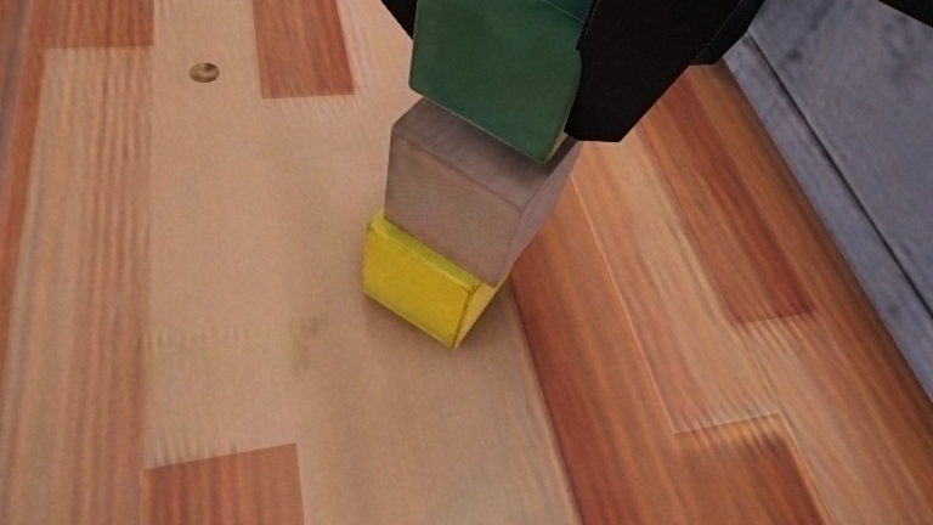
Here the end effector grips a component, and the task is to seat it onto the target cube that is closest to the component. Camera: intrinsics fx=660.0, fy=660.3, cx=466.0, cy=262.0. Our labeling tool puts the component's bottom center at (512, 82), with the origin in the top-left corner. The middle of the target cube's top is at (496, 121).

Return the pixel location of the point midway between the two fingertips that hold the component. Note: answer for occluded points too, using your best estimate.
(523, 51)
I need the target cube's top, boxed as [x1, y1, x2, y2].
[389, 48, 596, 207]
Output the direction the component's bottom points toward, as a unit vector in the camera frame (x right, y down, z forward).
[-0.16, 0.52, 0.84]
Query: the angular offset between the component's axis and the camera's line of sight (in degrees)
49
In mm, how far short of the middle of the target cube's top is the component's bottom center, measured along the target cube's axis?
8.2 mm
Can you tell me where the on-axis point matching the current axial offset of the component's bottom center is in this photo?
(505, 89)
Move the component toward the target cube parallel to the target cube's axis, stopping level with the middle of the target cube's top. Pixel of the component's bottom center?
(503, 114)
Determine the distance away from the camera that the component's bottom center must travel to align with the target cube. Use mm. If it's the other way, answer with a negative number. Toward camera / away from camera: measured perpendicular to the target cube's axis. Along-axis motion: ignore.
-2.3
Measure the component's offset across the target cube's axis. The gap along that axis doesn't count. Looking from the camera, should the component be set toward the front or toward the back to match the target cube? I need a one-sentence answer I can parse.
It should be set toward the front.
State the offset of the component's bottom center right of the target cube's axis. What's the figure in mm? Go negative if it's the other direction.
0.9
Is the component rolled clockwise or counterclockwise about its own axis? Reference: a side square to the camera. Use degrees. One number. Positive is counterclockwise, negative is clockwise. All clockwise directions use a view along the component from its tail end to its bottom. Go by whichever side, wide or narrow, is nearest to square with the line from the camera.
-18
